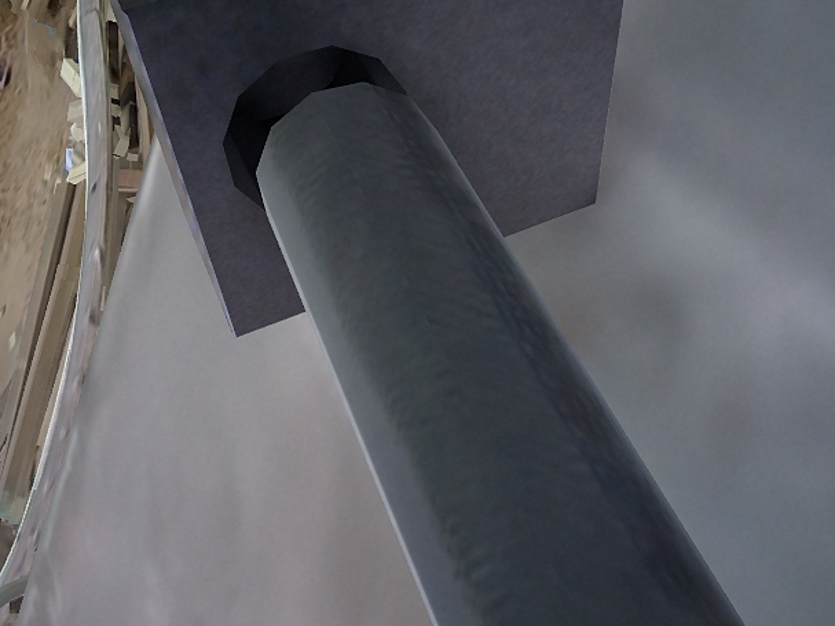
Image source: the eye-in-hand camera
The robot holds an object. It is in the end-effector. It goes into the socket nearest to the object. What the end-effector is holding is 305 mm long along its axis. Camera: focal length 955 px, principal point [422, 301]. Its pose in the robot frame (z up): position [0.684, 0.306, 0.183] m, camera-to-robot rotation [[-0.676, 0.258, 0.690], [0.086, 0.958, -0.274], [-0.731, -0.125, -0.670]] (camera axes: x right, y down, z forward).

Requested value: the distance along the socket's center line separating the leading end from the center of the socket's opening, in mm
11 mm
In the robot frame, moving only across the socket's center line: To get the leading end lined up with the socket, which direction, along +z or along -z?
+z
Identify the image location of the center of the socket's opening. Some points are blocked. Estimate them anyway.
[320, 139]
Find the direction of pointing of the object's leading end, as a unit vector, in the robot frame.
[0.51, -0.86, -0.09]
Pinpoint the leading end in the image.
[351, 171]
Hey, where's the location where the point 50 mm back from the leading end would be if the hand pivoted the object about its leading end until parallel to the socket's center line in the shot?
[472, 379]
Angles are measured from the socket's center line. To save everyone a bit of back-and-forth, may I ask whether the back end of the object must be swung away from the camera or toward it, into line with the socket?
Away
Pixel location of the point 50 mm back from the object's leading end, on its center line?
[453, 370]
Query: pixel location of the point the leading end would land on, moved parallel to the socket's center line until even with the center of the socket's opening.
[330, 135]
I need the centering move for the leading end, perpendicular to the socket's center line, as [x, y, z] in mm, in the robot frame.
[1.2, 0.7, 1.4]
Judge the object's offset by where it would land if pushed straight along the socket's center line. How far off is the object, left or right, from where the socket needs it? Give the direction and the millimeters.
2 mm right
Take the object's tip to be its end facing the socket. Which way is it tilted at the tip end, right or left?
right
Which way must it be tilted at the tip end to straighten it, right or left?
left
